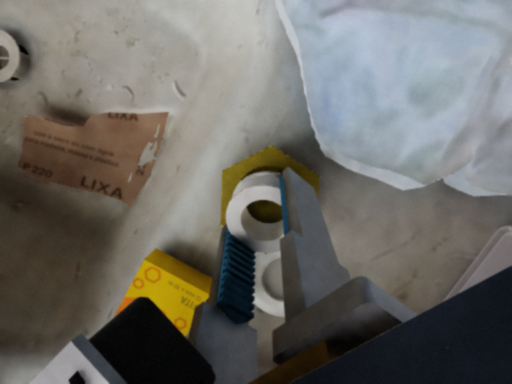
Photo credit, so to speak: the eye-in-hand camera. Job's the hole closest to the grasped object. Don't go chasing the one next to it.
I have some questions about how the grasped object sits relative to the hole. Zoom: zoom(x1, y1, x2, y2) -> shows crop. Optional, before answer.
zoom(200, 120, 330, 250)
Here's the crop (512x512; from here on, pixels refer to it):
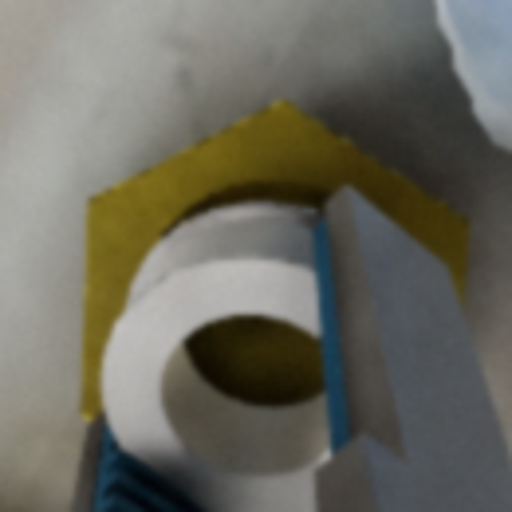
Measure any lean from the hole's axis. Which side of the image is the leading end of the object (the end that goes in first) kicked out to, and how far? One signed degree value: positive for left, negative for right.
-5°
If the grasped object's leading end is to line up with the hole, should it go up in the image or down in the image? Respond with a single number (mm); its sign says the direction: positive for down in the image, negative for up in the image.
-0.2
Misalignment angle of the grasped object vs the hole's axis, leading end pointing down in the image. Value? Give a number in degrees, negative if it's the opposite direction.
-19
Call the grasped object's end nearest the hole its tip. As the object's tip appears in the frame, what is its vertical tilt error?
Tip tilted up
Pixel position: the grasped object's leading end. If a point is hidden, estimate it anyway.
[267, 333]
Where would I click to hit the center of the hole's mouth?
[272, 319]
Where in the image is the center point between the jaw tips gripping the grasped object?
[259, 353]
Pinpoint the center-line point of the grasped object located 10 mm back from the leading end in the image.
[259, 374]
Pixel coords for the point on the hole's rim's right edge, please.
[412, 320]
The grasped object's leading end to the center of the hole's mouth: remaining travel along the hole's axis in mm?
Hard to tell from nearly end-on: about 6 to 24 mm. A look from the side would settle it.
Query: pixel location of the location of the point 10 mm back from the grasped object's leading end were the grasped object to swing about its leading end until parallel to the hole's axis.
[267, 348]
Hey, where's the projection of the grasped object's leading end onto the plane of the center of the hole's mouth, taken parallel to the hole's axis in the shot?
[267, 320]
